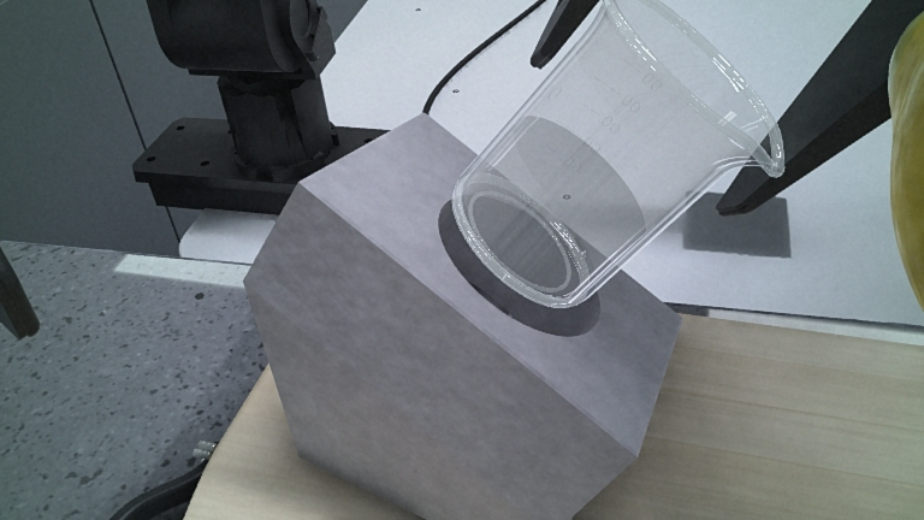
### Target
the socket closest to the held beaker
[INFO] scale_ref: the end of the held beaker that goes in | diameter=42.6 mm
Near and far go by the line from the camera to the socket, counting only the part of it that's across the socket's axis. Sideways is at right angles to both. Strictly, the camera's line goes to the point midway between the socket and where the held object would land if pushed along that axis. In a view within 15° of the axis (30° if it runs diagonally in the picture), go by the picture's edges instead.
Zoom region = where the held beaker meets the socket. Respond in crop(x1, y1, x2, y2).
crop(310, 0, 830, 520)
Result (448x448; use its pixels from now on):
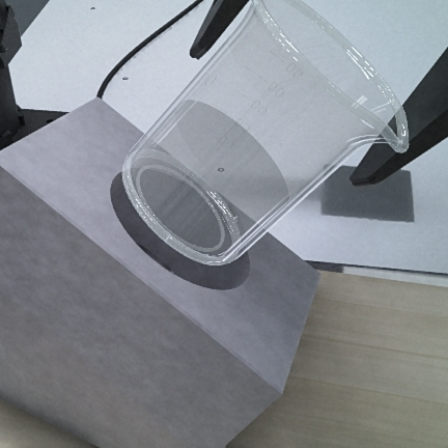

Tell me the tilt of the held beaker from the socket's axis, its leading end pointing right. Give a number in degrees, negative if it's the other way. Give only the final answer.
-5.5

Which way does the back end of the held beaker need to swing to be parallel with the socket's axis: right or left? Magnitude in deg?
5.5° left

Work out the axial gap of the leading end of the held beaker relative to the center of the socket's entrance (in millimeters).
3

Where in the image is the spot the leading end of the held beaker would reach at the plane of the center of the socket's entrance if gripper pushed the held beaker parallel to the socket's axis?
[172, 217]

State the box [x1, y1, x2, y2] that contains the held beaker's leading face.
[119, 154, 234, 268]

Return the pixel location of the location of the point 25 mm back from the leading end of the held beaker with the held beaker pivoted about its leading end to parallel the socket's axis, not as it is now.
[230, 143]

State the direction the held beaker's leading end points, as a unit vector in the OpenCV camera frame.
[-0.59, 0.62, 0.52]

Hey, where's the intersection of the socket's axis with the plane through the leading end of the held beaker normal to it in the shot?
[188, 217]

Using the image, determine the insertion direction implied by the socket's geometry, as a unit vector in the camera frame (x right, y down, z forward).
[-0.51, 0.68, 0.52]

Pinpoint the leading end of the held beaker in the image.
[179, 209]

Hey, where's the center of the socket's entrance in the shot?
[181, 225]

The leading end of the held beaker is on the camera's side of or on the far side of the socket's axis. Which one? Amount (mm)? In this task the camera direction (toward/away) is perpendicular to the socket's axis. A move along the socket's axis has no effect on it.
0 mm
